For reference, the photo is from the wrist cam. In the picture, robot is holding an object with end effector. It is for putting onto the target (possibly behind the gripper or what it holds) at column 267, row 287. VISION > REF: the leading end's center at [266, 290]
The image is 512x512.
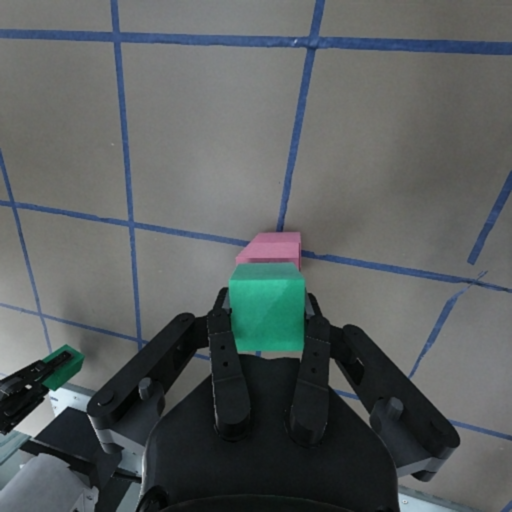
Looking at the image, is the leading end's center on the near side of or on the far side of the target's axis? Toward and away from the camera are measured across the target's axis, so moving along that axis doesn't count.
Near side
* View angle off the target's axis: 27°
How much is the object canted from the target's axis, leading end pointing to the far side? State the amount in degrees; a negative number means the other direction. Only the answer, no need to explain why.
9
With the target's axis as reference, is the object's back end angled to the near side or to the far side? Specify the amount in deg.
Near side, 9°
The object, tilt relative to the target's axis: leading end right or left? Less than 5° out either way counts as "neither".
Left
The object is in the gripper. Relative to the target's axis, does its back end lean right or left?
Right
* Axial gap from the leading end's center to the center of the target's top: 11 mm
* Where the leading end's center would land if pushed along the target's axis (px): [267, 285]
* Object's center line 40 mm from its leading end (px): [267, 310]
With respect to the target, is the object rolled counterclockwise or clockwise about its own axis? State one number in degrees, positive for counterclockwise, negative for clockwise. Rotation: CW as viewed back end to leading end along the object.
-1
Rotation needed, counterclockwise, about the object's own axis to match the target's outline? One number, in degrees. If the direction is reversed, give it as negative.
1
